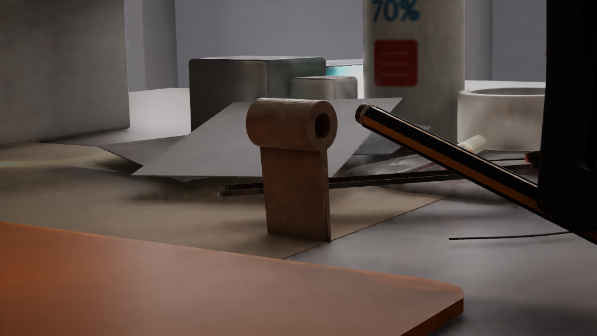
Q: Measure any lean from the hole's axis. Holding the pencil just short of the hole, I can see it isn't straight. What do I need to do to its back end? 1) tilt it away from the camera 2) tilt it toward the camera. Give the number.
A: 1

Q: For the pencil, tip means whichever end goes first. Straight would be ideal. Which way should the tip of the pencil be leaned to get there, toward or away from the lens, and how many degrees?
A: Toward the lens, 1.9°

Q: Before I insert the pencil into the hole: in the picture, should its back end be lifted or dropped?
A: Lifted

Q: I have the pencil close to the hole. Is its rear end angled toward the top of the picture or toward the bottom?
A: Bottom

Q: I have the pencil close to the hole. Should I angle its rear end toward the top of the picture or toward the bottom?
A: Top

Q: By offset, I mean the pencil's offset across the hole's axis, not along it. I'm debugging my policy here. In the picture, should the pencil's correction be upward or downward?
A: Downward

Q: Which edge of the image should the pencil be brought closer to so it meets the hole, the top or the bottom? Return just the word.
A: bottom

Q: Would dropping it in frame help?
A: Yes
